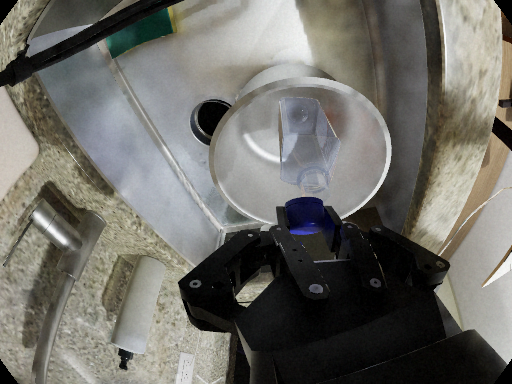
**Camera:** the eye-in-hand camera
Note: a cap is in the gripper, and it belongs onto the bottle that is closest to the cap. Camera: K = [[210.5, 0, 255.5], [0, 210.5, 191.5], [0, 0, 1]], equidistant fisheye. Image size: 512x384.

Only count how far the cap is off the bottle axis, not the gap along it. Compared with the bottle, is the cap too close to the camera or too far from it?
Too close

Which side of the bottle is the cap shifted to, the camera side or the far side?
The camera side, 5 mm.

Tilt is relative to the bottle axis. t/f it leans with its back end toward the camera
false

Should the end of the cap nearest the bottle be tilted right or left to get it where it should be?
left

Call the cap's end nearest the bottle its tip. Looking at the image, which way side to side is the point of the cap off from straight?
Right

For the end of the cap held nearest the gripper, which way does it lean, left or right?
left

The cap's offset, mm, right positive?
-12 mm

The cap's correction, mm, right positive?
12 mm

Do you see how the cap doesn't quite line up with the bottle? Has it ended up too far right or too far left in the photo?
It's ended up too far left.
